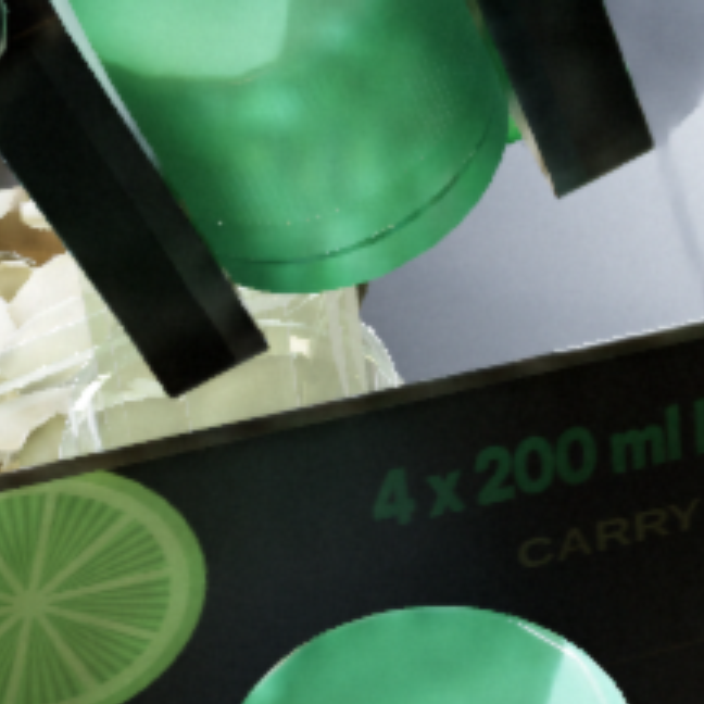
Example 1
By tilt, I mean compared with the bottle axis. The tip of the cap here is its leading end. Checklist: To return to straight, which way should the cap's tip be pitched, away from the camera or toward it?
The tip should be pitched 10.2° toward the camera.

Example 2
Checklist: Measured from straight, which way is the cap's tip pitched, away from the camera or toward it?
The tip is pitched 10.2° away from the camera.

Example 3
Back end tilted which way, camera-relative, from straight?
Toward the camera.

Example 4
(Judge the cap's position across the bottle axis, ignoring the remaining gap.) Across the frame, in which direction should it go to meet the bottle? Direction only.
left

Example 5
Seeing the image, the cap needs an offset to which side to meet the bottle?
The left

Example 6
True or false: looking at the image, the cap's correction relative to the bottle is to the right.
False

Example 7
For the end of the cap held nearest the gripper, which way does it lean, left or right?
left

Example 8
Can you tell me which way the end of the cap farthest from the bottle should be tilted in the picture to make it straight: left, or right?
Right

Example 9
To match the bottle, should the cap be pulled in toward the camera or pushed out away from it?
Pushed out

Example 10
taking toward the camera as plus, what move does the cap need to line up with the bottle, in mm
-5.1 mm
